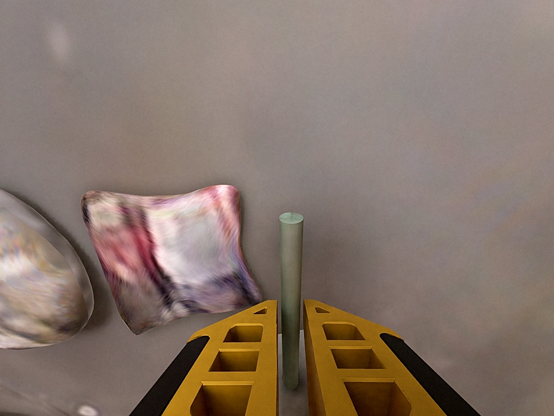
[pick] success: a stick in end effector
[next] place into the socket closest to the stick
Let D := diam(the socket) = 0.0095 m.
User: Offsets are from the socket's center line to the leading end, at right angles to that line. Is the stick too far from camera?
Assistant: No

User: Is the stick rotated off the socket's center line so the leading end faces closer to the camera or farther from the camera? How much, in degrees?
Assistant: Farther, 6 degrees

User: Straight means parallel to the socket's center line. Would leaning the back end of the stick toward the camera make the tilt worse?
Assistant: Yes

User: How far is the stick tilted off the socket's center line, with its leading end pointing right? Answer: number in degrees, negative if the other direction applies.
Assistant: -1

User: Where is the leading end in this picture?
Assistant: [290, 380]

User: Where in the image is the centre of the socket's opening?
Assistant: [290, 377]

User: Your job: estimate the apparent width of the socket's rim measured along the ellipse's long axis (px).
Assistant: 20 px

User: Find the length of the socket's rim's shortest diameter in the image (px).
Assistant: 17 px

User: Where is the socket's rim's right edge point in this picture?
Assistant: [299, 377]

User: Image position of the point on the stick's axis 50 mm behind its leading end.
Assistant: [290, 315]

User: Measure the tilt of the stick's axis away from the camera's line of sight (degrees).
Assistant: 25 degrees

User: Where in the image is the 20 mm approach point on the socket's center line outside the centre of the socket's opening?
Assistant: [290, 351]

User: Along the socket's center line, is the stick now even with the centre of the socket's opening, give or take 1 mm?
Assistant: No

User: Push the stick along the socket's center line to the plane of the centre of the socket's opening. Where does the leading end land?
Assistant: [290, 384]

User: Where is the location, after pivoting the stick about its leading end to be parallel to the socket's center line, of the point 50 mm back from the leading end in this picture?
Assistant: [288, 305]

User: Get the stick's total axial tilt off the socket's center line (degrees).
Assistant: 6 degrees

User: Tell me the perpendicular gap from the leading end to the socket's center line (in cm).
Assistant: 0.4 cm
